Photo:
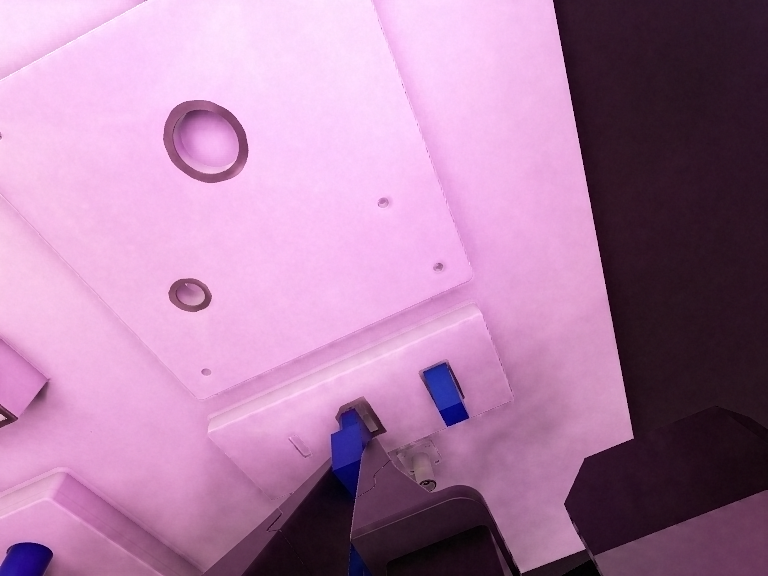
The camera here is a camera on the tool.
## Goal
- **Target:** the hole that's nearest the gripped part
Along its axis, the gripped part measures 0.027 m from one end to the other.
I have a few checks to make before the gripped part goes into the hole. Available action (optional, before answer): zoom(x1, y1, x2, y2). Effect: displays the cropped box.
zoom(290, 360, 420, 490)
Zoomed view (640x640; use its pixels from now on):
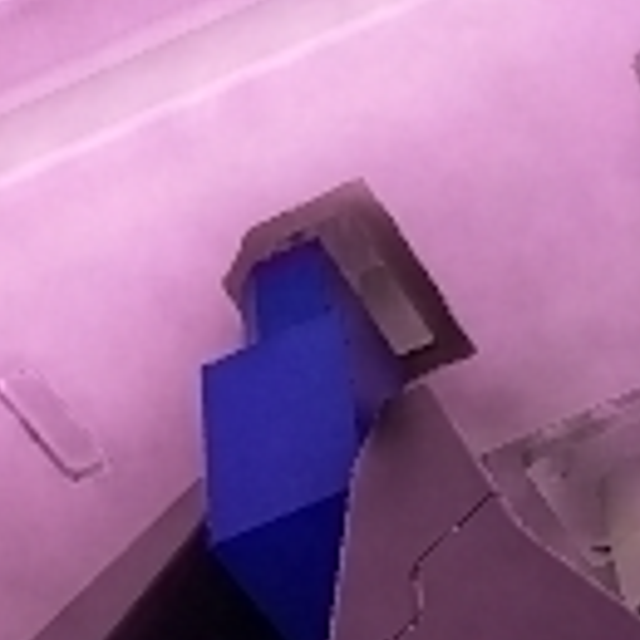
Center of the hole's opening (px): [341, 302]
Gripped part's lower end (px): [316, 317]
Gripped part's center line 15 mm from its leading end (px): [333, 465]
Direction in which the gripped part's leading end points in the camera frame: [-0.14, -0.49, 0.86]
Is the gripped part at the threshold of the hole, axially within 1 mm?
Yes
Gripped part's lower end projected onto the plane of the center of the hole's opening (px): [315, 311]
